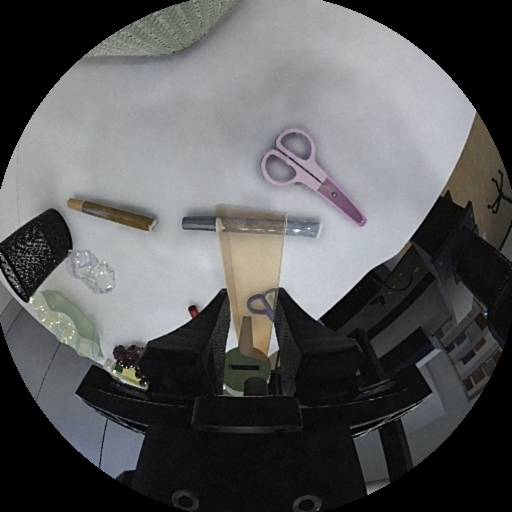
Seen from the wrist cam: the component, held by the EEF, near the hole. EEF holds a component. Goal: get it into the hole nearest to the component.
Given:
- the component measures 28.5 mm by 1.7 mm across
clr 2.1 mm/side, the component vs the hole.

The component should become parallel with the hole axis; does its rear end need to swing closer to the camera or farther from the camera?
Farther
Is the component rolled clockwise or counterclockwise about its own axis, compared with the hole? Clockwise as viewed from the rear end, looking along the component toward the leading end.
Clockwise
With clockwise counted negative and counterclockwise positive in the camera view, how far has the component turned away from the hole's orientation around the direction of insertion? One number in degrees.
-18°
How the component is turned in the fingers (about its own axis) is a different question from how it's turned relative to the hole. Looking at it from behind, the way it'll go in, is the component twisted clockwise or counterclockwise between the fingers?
clockwise
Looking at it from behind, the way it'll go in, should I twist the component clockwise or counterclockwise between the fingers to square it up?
counterclockwise
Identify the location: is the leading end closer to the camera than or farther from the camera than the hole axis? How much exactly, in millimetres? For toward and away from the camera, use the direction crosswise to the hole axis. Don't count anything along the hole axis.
3.4 mm farther
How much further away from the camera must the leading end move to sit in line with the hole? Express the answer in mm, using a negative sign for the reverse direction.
-3.4
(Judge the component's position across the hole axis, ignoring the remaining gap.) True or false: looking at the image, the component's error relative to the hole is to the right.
True
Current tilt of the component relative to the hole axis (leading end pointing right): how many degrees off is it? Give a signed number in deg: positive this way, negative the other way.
1
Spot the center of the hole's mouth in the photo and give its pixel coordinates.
(244, 367)
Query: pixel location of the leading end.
(253, 357)
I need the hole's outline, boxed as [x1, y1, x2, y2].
[229, 364, 259, 370]
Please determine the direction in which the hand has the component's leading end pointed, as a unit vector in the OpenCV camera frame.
[0.00, 0.76, 0.64]
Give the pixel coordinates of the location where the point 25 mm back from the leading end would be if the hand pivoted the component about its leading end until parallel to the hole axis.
(253, 346)
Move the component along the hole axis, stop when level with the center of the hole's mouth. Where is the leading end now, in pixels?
(253, 364)
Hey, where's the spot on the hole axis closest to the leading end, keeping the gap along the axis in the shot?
(243, 360)
